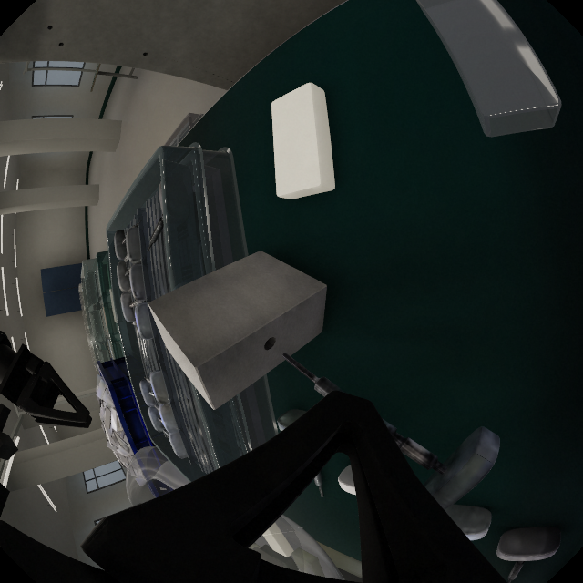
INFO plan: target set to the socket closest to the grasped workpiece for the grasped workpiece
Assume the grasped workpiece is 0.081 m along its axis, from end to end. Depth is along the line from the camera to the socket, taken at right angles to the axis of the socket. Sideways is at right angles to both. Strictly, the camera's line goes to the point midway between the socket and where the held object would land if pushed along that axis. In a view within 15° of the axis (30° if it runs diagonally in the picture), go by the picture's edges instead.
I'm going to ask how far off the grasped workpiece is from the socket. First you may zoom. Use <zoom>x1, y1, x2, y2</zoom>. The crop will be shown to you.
<zoom>240, 320, 340, 420</zoom>
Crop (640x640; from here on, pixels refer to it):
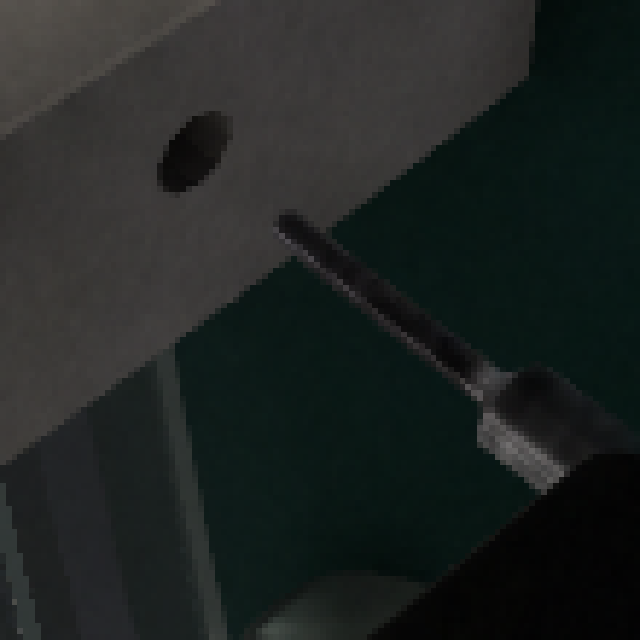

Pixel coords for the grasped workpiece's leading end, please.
(280, 221)

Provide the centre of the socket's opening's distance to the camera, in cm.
11.2 cm

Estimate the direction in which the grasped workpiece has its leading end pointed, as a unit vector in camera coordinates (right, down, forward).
[-0.69, -0.43, 0.58]

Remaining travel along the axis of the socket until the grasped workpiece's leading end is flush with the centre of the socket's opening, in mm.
9.4 mm

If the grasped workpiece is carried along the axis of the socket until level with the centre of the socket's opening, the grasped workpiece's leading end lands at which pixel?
(179, 140)

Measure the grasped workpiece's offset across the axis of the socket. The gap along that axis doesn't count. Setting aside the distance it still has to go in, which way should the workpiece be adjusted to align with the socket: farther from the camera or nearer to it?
Farther

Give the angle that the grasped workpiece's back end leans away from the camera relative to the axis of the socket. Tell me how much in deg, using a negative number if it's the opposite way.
0

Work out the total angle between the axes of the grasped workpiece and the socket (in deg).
1
